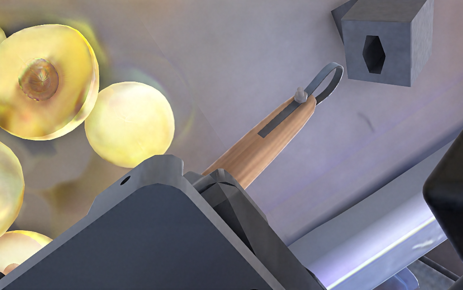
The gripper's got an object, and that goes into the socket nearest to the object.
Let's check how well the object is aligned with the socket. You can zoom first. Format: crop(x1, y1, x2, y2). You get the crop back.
crop(210, 0, 430, 220)
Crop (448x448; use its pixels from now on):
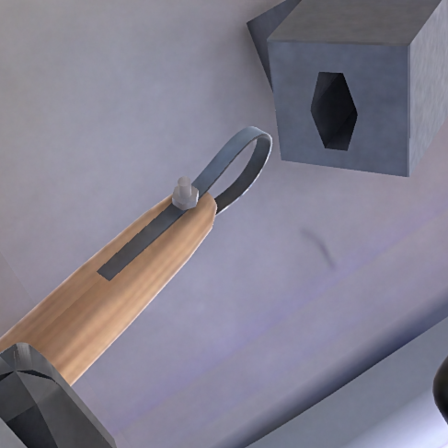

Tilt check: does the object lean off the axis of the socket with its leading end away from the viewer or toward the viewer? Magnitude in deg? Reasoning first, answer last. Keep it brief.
Leading end at [265, 140]
50 mm back along its center line: [130, 270]
If it were straight, that would be at [163, 267]
The difference has a component of 28.7 px away from the viewer
At about 2.47 px/mm, that's 28.7 / 2.47 = 11.6 mm
Its tail end leans asin(11.6 / 50) = 13° that way, so its leading end points toward the viewer
Answer: Toward, 13°

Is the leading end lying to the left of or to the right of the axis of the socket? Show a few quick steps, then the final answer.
Leading end at [265, 140], socket at [333, 112]
Gap along the axis ≈ 21.7 mm
Pushed straight in, it lands at [303, 93]
Its miss has a component of 35.6 px to the left
Scale that way ≈ 3.83 px/mm
Offset = 35.6 / 3.83 = 9.3 mm
Answer: Left

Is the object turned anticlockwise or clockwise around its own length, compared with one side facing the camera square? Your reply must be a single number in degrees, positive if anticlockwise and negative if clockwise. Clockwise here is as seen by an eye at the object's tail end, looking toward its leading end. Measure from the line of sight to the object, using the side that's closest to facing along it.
27

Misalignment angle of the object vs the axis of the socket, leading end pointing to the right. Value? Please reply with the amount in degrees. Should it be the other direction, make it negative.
7

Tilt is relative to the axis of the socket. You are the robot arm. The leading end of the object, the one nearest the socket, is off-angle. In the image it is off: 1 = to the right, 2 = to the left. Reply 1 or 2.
1

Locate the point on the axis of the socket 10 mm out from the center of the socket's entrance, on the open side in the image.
[317, 133]

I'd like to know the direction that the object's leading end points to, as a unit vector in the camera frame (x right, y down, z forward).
[0.71, -0.67, 0.23]

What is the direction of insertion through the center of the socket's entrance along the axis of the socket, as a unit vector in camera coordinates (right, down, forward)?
[0.59, -0.66, 0.47]
